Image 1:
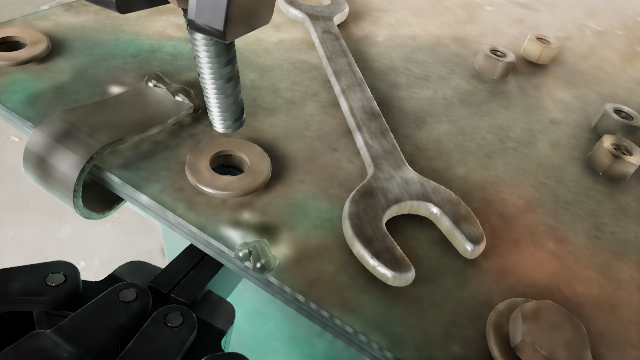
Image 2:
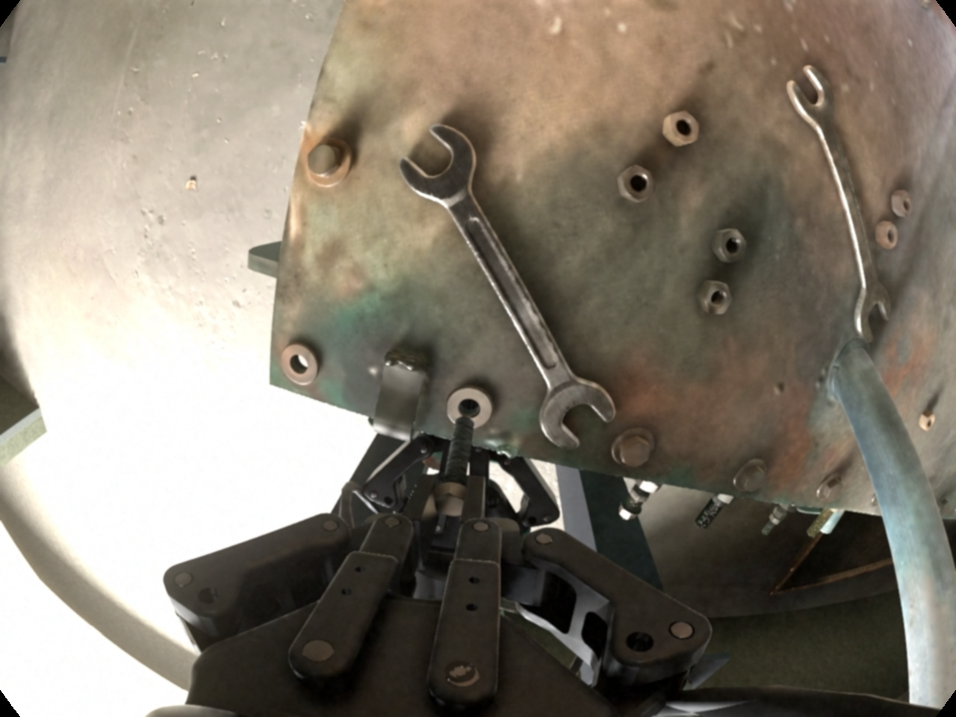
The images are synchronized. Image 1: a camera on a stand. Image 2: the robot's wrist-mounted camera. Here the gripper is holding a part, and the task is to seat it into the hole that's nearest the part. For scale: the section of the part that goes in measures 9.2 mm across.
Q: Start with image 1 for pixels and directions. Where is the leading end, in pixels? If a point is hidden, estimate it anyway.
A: (228, 121)

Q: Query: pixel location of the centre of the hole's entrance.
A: (229, 162)

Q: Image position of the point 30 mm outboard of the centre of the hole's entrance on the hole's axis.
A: (231, 69)

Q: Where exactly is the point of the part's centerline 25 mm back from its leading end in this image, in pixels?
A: (213, 47)

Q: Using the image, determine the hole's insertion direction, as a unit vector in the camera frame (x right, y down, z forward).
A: [-0.16, 0.71, 0.68]

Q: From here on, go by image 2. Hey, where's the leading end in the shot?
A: (464, 422)

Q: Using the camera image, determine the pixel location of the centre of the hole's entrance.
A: (469, 408)

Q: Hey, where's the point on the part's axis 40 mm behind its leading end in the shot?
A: (452, 492)

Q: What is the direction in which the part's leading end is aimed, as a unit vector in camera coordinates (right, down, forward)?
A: [0.09, -0.58, 0.81]

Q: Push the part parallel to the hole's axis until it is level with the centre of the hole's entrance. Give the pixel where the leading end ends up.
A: (468, 408)

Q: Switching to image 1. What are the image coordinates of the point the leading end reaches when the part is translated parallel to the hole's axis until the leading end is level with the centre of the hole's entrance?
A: (227, 162)

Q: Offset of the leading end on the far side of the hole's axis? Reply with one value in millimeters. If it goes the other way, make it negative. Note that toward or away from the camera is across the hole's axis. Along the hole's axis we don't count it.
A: 0.3

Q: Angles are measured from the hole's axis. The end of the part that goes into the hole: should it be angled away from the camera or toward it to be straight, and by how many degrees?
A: Toward the camera, 14°

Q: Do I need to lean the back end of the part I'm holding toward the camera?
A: No.

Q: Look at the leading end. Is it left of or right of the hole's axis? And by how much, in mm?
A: Left, 0.5 mm

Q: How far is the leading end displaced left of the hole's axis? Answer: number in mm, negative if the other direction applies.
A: 0.5

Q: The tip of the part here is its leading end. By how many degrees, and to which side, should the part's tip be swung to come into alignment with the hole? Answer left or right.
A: 8 degrees, left

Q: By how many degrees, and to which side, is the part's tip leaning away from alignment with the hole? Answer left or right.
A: 8 degrees, right
